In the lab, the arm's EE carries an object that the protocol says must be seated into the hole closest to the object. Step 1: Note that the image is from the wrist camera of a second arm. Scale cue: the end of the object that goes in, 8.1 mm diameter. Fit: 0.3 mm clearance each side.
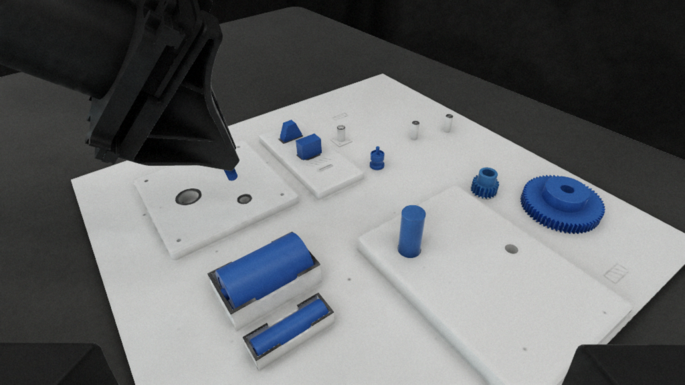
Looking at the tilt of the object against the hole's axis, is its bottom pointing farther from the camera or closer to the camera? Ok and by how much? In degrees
Can't tell exactly from this view: somewhere between 1° farther and 33° farther. I'd look again from closer, or from another side.
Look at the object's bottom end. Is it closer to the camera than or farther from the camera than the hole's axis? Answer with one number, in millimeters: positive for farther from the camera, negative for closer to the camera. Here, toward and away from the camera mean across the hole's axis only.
-1.3
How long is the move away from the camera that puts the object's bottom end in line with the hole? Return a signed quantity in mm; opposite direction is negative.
1.3
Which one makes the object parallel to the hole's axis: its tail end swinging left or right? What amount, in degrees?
Can't tell exactly from this view: probably between 5° left and 23° right. A closer look or another angle would help.
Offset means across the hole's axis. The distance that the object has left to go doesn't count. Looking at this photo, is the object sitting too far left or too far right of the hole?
It's sitting too far left.
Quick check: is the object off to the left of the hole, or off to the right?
It's off to the left.
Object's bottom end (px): (232, 177)
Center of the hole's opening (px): (244, 198)
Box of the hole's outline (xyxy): [239, 195, 249, 202]
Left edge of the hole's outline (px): (239, 200)
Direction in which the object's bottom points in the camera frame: [0.07, 0.61, 0.79]
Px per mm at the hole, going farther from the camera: 0.8
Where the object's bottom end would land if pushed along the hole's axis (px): (238, 201)
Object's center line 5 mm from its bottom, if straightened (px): (231, 172)
